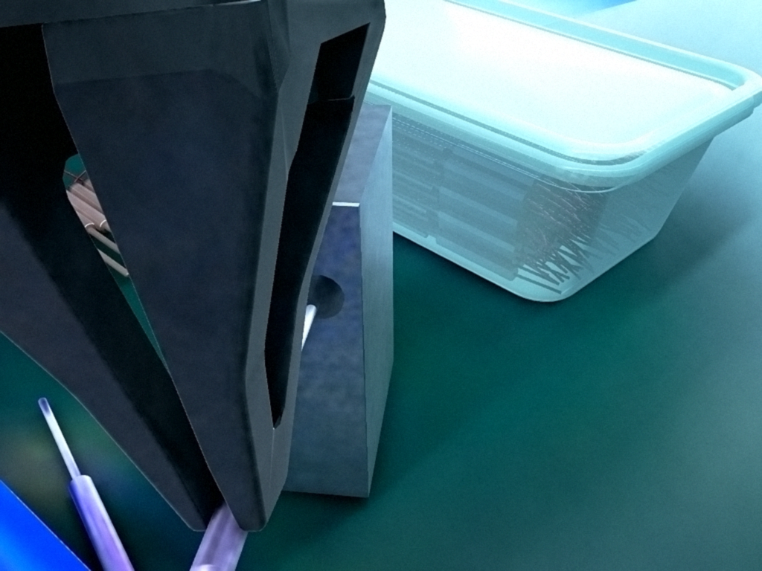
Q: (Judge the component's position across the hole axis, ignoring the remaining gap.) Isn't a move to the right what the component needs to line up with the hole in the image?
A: Yes
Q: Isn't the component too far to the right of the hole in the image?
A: No
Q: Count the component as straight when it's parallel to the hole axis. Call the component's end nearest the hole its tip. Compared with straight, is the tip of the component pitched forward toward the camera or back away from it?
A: The tip is pitched back away from the camera.
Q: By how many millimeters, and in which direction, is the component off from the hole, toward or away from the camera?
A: 1.6 mm toward the camera
